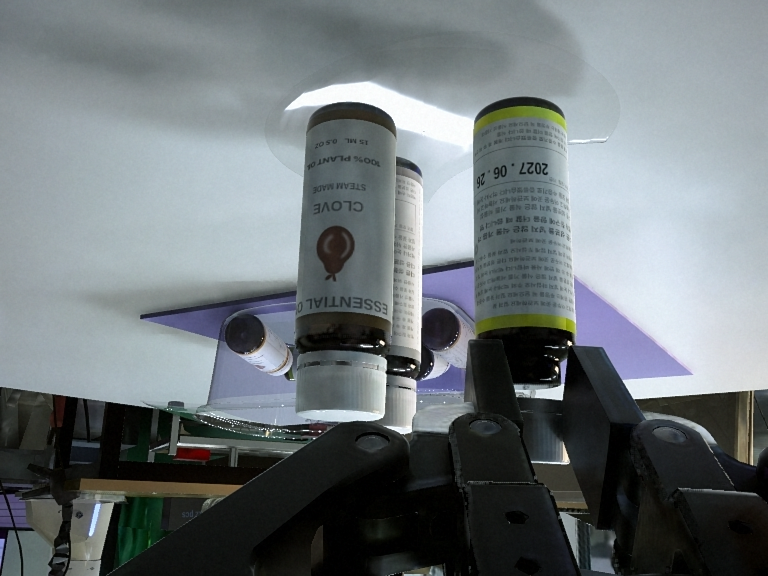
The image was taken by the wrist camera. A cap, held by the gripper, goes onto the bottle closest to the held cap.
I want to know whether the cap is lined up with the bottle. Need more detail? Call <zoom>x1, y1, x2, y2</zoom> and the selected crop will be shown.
<zoom>440, 320, 610, 490</zoom>
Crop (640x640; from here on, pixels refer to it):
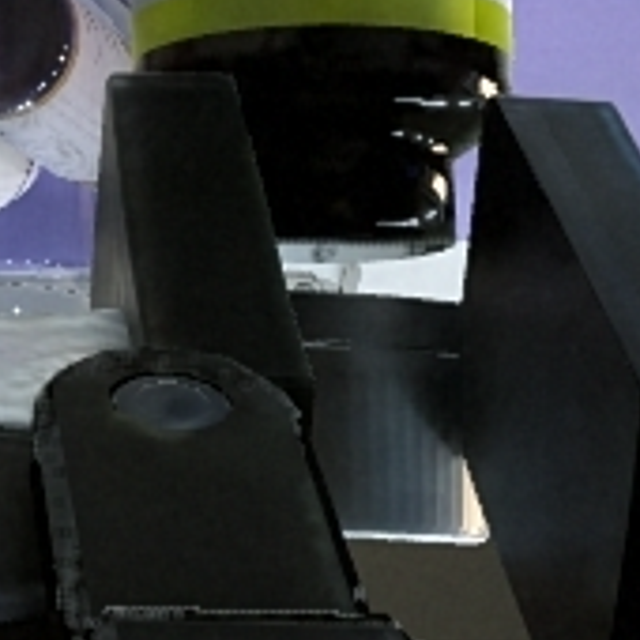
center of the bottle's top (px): (325,243)
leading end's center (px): (317,304)
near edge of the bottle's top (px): (324,220)
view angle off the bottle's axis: 81 degrees
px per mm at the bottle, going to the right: 16.4
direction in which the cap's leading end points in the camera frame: [0.05, -0.98, 0.21]
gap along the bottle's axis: 3.8 mm
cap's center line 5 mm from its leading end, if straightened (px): (319,386)
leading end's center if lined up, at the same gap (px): (326,303)
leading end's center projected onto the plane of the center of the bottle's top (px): (315,244)
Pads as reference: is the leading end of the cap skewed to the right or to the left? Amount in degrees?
right, 1 degree
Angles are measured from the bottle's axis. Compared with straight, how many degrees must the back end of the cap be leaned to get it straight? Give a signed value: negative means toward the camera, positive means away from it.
-4°
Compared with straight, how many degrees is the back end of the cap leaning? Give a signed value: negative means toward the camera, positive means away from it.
+4°
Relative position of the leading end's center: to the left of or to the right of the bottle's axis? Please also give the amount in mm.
left, 0.6 mm
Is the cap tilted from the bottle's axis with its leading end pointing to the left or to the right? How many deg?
right, 2 degrees
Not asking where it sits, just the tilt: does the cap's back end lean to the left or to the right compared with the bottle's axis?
left
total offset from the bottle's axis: 0.6 mm
